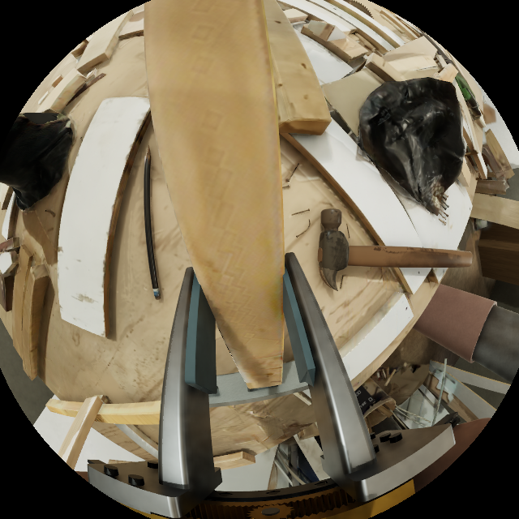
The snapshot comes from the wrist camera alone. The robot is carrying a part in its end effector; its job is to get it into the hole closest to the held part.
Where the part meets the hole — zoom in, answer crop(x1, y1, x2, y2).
crop(230, 310, 330, 410)
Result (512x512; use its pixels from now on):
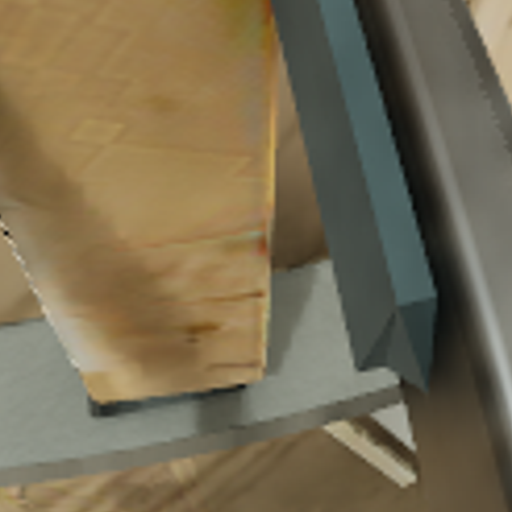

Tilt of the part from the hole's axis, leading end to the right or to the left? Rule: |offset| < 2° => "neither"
neither

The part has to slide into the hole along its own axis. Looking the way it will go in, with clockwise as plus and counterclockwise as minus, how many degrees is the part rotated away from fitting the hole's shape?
+4°

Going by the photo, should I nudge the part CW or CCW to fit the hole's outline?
Nudge it 4° CCW.

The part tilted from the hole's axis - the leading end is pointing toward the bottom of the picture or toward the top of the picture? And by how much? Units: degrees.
5° down

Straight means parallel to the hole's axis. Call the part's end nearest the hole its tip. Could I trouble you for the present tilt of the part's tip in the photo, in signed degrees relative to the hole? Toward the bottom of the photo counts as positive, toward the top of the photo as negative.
+5°

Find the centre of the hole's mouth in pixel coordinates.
(163, 378)

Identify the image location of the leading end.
(176, 367)

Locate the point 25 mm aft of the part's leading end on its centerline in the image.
(166, 329)

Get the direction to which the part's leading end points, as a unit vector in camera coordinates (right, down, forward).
[0.08, 0.78, 0.62]

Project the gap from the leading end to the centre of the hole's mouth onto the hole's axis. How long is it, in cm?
Can't tell exactly from nearly end-on: roughly 0.10 to 2.40 cm. A look from the side would settle it.

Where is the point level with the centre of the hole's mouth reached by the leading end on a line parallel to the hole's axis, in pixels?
(181, 383)

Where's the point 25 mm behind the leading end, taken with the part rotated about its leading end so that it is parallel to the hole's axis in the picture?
(168, 342)

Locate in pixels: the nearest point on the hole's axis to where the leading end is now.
(156, 362)
